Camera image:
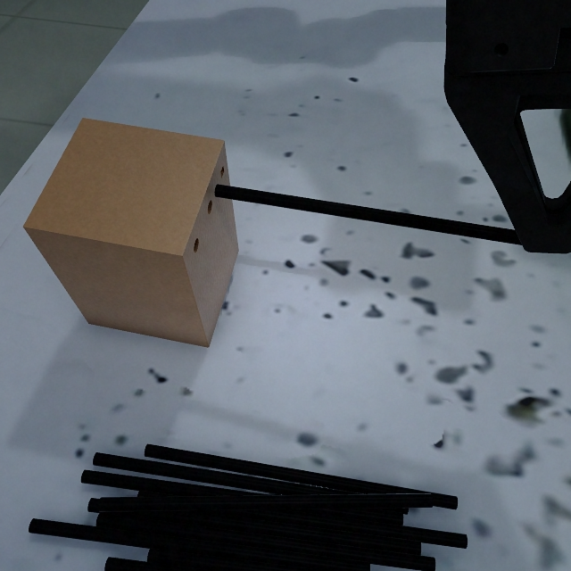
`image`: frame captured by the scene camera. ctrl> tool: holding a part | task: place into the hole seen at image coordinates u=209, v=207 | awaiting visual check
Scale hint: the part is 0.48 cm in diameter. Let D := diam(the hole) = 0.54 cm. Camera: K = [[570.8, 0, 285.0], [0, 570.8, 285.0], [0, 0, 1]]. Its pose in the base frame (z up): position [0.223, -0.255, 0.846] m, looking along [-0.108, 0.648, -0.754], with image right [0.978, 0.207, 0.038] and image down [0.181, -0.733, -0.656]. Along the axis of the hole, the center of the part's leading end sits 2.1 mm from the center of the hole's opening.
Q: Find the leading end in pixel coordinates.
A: (216, 190)
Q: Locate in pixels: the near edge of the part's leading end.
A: (214, 190)
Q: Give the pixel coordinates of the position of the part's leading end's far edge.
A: (218, 190)
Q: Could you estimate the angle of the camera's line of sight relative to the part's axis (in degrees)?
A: 72
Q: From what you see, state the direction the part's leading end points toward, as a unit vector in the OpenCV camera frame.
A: [-0.97, -0.18, 0.17]
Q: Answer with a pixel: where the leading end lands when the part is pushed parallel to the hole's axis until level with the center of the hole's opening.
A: (211, 189)
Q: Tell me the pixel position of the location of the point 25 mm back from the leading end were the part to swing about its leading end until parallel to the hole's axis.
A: (282, 201)
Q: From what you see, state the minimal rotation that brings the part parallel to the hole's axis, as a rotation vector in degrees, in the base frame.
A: [0, 3, 2]
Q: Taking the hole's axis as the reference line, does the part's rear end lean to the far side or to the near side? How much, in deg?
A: 3 degrees to the near side
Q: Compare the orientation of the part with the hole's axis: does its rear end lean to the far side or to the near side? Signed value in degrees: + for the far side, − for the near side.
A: -3
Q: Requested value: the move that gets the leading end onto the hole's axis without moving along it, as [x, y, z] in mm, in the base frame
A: [0.0, -3.0, -6.1]
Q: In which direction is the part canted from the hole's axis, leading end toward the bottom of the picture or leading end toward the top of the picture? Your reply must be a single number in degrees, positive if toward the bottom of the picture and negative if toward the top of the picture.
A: 1
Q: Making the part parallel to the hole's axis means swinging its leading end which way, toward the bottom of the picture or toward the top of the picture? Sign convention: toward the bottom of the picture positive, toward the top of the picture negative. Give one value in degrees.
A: -1
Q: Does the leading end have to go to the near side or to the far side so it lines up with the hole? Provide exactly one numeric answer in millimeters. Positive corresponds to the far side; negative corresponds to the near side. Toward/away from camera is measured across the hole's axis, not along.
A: 1.9
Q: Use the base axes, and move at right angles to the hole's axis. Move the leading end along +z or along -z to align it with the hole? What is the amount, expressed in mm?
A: 6.1 mm -z
